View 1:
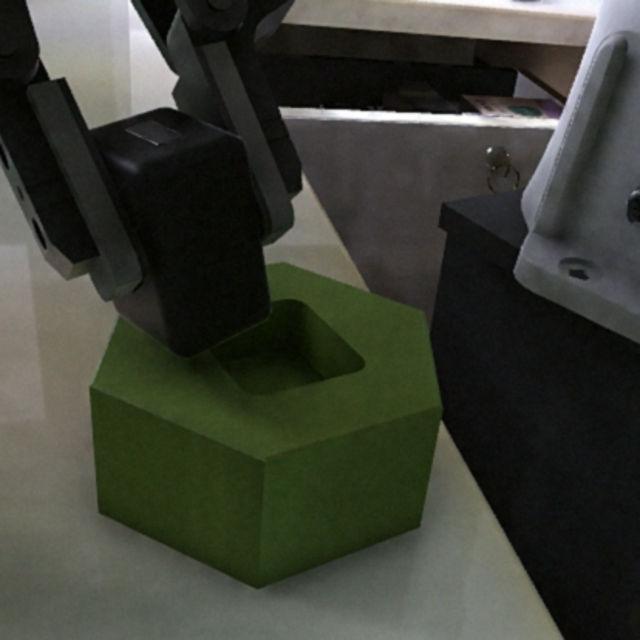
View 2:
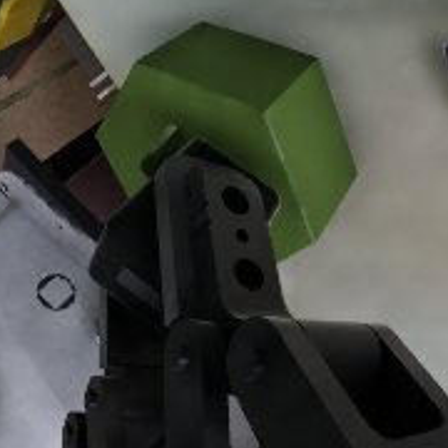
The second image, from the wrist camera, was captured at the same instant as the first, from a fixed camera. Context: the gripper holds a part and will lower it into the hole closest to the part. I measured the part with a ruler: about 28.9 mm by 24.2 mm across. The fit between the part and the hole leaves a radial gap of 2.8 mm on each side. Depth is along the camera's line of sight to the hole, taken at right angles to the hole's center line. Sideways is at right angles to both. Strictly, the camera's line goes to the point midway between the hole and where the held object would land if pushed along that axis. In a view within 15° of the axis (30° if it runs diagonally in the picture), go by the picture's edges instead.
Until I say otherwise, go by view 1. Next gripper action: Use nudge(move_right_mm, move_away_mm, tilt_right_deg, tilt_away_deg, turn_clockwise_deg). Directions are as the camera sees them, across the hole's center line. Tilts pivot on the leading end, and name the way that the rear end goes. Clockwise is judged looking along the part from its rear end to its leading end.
nudge(17.7, 0.7, 10, 2, 10)
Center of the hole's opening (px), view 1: x=276, y=342
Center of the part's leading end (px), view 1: x=195, y=318
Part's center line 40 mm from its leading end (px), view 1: x=156, y=141
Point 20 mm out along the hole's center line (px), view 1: x=281, y=262
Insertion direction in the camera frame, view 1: [-0.14, 0.83, 0.54]
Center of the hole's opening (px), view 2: x=192, y=185
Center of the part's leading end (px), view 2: x=224, y=190
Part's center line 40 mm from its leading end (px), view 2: x=147, y=285
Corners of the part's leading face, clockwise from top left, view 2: x=199, y=132, x=286, y=193, x=246, y=242, x=169, y=187
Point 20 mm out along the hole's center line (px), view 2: x=151, y=224
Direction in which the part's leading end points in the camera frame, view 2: [0.46, -0.42, 0.78]
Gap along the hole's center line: 0.6 cm
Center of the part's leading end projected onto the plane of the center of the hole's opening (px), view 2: x=234, y=178
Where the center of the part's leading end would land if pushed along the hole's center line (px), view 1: x=195, y=341

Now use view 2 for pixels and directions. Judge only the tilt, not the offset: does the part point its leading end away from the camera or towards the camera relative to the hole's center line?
Away

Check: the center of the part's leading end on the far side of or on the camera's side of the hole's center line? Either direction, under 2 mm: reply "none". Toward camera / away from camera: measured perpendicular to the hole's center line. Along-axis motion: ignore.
Camera's side

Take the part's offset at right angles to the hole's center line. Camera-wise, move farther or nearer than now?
Farther
